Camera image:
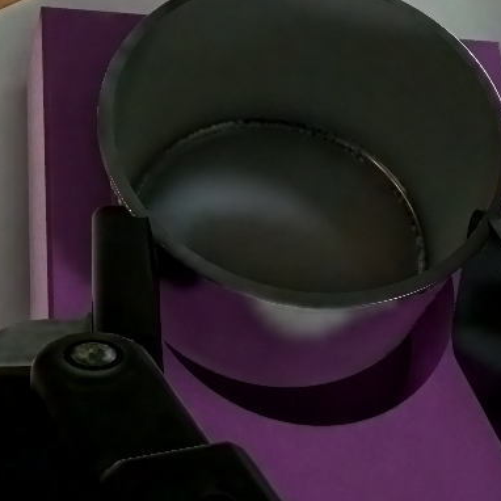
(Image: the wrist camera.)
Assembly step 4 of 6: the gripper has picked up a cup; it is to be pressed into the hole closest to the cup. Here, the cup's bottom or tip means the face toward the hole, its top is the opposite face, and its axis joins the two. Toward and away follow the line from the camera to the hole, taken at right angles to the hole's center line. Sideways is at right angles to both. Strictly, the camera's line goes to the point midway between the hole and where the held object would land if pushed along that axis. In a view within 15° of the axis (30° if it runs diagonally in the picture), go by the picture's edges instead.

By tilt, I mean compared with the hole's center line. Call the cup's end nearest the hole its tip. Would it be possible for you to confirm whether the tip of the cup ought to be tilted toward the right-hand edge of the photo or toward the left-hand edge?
It ought to be tilted toward the left-hand edge.
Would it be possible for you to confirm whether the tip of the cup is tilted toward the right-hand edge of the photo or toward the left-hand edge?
It is tilted toward the right-hand edge.
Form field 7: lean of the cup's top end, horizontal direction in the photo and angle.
Left, 8°
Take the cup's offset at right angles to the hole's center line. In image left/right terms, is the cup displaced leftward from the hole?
Yes
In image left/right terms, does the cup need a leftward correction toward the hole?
No
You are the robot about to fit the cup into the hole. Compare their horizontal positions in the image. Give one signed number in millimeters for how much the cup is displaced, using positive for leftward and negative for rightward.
+5.1 mm
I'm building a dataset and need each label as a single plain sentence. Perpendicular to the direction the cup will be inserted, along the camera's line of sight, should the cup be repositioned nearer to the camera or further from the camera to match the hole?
It should be repositioned further from the camera.
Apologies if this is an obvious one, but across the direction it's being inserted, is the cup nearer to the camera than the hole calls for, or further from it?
nearer
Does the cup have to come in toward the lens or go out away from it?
out
